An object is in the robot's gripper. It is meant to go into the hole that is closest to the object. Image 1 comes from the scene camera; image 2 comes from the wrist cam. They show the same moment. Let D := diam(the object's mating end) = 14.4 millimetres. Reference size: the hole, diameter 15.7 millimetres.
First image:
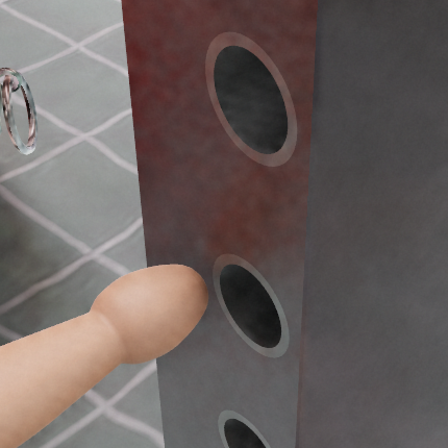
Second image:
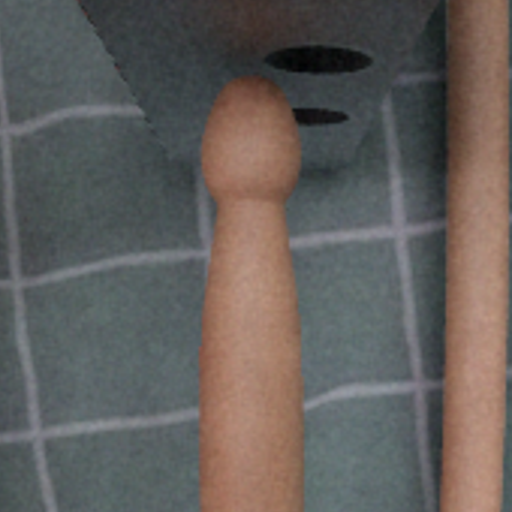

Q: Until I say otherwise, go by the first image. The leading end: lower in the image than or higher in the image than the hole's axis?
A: Higher
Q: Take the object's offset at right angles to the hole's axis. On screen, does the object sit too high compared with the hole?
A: Yes
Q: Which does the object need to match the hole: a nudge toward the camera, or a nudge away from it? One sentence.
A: It needs a nudge toward the camera.
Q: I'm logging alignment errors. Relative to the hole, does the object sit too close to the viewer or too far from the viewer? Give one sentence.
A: It sits too far from the viewer.
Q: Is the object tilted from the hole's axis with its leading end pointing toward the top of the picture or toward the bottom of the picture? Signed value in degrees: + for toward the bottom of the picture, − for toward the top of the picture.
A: -1.2
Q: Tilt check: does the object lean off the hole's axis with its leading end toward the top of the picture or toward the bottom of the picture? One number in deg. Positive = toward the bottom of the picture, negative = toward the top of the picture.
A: -1.2
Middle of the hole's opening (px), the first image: (249, 306)
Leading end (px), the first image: (199, 282)
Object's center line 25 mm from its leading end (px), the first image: (71, 357)
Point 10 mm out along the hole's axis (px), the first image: (201, 335)
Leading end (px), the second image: (251, 77)
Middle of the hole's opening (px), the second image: (318, 60)
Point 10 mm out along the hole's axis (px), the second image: (316, 126)
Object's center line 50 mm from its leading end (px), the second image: (251, 422)
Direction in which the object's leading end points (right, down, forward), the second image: [0.00, -0.99, -0.15]
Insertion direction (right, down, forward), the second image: [0.02, -0.99, -0.14]
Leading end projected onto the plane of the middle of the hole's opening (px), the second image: (252, 58)
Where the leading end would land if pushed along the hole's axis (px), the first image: (213, 274)
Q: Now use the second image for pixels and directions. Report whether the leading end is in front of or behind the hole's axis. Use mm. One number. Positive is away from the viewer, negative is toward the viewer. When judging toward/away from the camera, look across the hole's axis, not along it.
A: -0.6
